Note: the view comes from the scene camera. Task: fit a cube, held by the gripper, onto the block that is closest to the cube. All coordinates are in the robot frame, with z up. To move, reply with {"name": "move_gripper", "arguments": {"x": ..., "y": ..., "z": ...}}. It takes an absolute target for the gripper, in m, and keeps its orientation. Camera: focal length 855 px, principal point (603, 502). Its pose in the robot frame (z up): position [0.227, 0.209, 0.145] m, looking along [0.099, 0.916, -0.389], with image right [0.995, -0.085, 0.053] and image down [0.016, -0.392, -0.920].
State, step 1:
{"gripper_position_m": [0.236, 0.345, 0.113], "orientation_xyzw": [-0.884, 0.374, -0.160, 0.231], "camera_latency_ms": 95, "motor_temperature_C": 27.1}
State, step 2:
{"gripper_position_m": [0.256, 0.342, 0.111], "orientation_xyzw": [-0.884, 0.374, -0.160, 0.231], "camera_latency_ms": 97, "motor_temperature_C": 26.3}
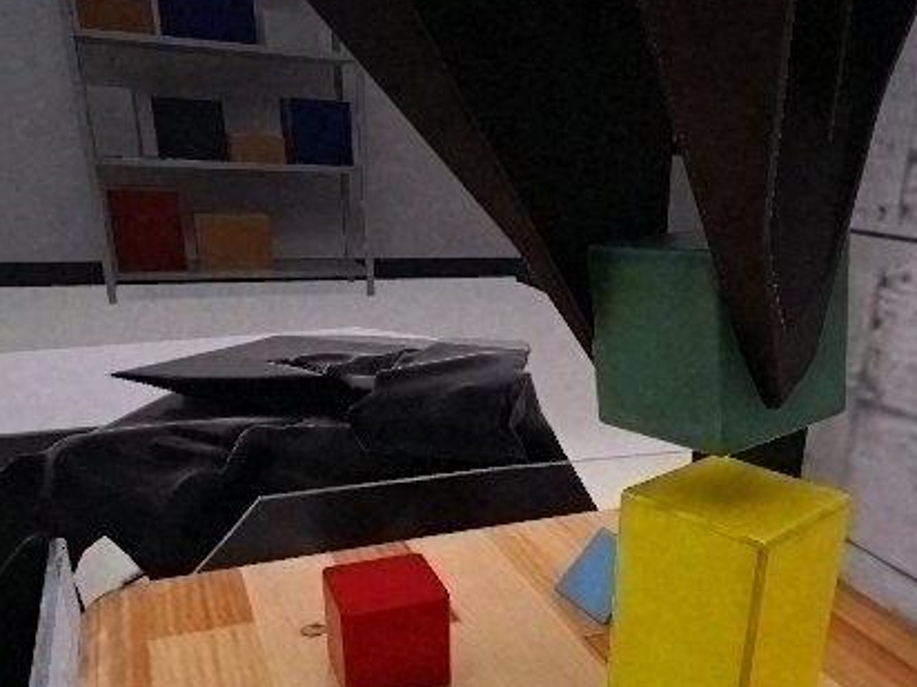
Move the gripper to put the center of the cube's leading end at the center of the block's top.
{"name": "move_gripper", "arguments": {"x": 0.260, "y": 0.340, "z": 0.099}}
